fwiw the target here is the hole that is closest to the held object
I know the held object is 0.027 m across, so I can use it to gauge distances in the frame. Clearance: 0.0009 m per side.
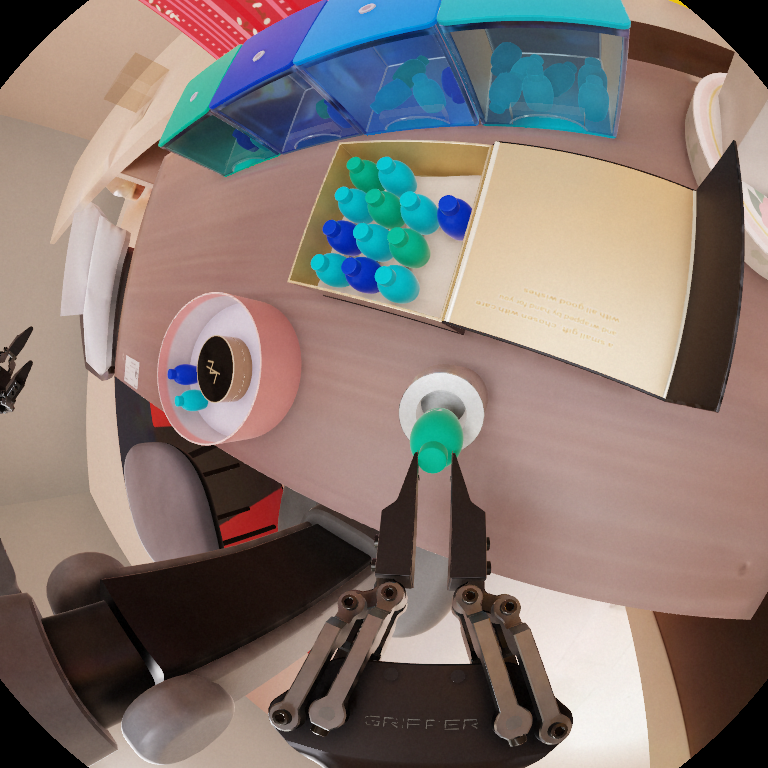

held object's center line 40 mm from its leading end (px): (432, 460)
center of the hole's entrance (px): (441, 415)
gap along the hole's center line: 6.5 mm
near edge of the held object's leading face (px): (443, 407)
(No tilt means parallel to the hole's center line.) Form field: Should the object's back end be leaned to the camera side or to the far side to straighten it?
The back end should be leaned 2° to the camera side.
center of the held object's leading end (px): (439, 427)
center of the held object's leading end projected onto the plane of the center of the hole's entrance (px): (440, 423)
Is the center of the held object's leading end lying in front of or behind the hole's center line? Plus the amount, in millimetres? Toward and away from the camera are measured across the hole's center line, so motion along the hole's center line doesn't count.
behind, 4.8 mm
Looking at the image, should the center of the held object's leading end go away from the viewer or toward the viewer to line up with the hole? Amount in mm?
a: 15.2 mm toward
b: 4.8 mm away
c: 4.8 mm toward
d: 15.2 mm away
c
